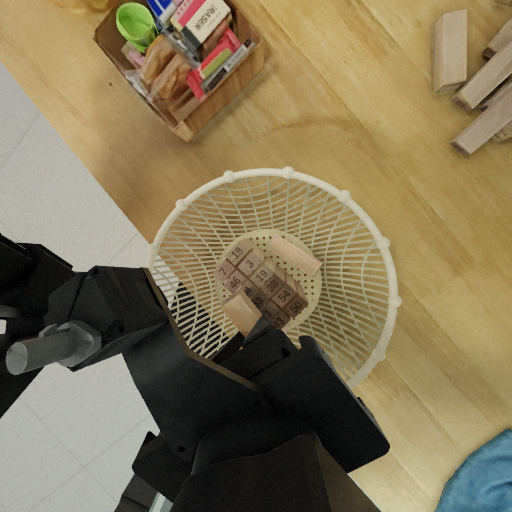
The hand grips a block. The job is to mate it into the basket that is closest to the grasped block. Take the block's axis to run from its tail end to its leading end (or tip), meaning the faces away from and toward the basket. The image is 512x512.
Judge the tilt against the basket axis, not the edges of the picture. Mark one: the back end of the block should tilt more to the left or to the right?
left

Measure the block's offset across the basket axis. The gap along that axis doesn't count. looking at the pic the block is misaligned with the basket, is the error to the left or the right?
to the left

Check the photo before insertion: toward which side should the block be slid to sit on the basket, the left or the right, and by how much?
The right, 2.0 mm

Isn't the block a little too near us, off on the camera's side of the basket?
No

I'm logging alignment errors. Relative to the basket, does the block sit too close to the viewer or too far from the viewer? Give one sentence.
It sits too far from the viewer.
